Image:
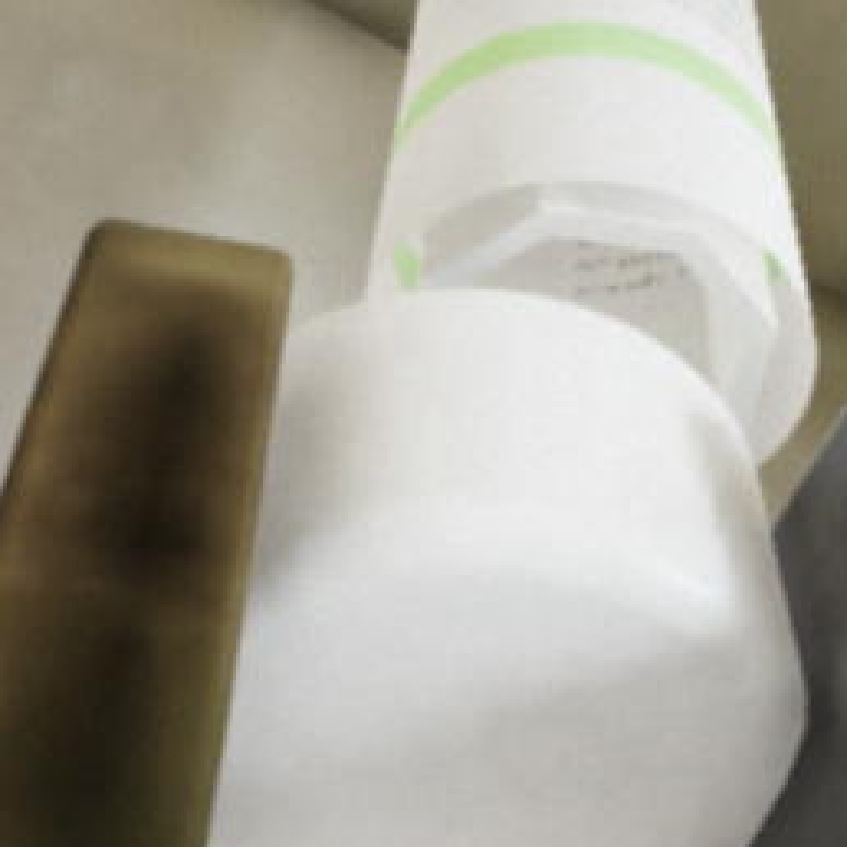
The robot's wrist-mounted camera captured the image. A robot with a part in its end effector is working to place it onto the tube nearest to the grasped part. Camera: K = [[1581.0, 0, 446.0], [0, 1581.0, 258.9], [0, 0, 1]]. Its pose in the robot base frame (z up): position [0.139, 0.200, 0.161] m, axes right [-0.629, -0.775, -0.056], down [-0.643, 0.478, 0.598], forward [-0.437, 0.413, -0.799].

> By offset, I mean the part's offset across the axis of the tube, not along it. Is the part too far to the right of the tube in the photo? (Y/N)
N
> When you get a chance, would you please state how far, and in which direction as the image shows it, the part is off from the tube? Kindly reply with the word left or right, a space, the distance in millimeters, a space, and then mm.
left 5.1 mm
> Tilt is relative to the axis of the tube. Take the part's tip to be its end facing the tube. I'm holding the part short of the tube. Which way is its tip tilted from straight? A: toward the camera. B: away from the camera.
B
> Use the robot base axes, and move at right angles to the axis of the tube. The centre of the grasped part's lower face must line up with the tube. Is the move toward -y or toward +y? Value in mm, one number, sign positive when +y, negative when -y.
-1.8
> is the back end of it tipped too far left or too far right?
right
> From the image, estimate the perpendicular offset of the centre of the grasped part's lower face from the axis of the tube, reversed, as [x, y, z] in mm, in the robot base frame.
[-6.0, -1.8, 0.0]
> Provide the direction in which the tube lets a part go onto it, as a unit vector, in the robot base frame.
[0.00, 0.00, -1.00]
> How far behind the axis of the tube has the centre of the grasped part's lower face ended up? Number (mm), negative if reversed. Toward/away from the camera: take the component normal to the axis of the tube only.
-3.6
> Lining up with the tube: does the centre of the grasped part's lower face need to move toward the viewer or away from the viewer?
Away
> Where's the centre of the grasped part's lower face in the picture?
[473, 513]
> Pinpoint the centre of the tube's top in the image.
[585, 363]
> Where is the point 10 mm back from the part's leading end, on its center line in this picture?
[475, 691]
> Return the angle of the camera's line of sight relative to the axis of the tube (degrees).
41 degrees
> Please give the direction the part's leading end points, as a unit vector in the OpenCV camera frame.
[0.01, -0.55, 0.84]
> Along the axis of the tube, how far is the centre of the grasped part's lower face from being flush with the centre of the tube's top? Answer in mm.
14.3 mm
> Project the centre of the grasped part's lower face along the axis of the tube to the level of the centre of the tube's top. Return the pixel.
[486, 306]
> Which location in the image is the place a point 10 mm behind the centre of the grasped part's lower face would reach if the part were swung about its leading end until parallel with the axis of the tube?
[462, 702]
